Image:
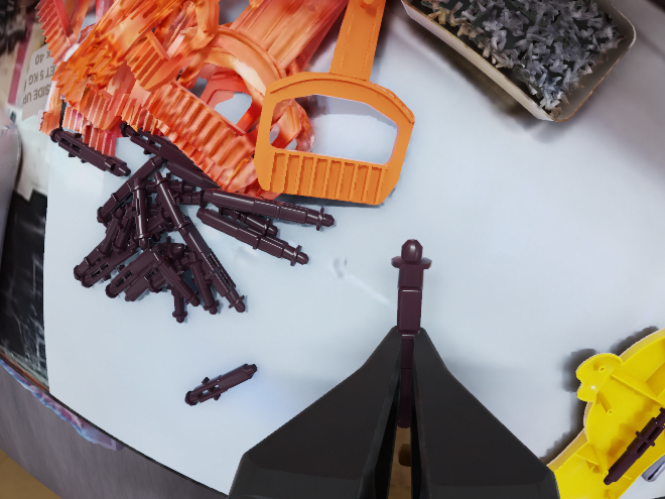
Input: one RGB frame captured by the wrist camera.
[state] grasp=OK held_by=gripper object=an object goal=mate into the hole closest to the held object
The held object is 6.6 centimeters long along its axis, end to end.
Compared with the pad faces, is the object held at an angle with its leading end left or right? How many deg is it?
0 deg
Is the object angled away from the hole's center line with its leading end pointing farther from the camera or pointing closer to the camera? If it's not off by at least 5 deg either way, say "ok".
ok
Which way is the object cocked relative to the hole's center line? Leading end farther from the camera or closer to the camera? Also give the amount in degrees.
Farther, 1 deg
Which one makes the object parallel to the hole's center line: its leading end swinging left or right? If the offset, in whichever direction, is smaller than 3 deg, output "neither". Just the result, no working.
Left
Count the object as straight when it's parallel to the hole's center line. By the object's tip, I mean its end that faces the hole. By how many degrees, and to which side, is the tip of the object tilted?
6° to the right
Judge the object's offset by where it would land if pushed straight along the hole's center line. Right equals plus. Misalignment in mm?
-4.7 mm
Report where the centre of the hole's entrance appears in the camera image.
[411, 455]
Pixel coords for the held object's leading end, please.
[404, 424]
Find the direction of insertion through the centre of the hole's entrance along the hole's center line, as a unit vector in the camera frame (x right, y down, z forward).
[-0.14, 0.94, 0.31]
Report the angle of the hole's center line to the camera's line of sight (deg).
47 deg
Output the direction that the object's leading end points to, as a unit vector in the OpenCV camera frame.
[-0.04, 0.94, 0.33]
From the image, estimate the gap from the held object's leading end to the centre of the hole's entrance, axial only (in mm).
14.9 mm
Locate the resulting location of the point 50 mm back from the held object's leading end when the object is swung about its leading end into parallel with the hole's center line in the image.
[426, 292]
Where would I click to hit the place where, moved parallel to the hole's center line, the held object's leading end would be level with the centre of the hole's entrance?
[399, 453]
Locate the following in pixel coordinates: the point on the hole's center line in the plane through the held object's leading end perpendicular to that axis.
[417, 425]
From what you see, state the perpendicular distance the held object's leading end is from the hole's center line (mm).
4.7 mm
